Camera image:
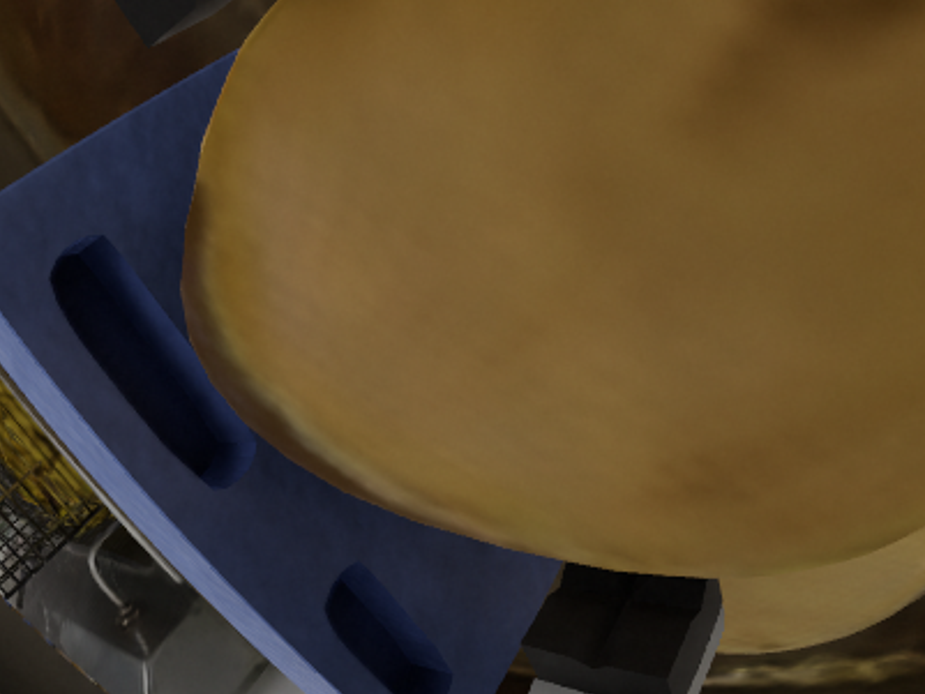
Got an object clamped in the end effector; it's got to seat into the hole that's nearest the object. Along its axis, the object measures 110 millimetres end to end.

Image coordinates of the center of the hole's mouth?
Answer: (156, 368)
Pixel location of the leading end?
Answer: (235, 387)
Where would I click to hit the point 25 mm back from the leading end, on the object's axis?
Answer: (330, 372)
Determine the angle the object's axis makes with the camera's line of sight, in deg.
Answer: 28
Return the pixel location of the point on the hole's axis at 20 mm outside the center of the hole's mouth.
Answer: (224, 354)
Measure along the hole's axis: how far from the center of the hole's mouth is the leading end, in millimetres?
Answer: 5.1 mm
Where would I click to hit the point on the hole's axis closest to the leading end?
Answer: (171, 365)
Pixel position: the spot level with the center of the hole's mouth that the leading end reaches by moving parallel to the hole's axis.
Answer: (218, 389)
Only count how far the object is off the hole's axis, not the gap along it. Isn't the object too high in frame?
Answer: No
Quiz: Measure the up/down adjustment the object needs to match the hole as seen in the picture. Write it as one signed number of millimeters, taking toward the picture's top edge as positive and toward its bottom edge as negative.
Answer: +4.8 mm
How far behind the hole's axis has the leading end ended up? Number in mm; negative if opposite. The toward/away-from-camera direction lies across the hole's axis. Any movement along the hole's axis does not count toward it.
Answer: 10.3
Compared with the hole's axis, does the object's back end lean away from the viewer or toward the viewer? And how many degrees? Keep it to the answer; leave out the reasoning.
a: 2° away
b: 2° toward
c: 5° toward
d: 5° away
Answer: c
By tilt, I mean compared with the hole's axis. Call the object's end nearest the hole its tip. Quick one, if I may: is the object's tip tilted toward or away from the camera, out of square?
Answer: Away
